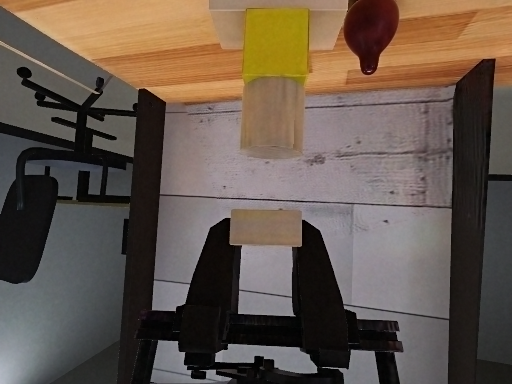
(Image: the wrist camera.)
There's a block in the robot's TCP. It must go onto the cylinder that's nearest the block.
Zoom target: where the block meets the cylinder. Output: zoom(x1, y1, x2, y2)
zoom(210, 130, 350, 270)
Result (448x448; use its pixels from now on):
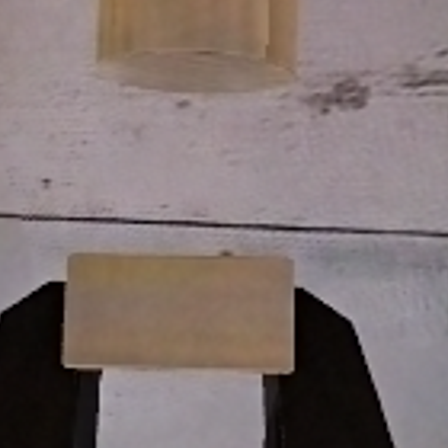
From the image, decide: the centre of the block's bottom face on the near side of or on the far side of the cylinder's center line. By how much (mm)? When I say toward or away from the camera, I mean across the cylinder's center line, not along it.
Unclear from this view: somewhere between 5 mm to the near side and 6 mm to the far side. A closer look or another angle would help.
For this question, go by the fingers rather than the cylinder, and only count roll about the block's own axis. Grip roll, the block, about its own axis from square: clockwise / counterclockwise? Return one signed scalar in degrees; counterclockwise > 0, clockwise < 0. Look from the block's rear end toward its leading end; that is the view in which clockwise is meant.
0
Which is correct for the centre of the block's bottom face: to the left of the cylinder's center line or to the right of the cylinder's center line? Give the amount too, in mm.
left, 1 mm
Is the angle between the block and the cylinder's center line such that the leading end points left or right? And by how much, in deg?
left, 2 deg
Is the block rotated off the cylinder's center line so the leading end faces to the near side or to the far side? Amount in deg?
far side, 9 deg
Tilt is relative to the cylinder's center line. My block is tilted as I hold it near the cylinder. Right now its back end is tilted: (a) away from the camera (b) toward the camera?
b
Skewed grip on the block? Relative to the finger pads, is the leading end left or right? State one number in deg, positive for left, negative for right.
0
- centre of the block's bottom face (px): (182, 268)
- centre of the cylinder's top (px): (195, 76)
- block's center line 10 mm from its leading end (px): (180, 337)
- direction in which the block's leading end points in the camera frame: [0.03, -0.98, 0.20]
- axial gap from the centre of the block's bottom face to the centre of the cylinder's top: 28 mm
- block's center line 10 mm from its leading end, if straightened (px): (178, 337)
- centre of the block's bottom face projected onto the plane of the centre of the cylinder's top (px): (190, 79)
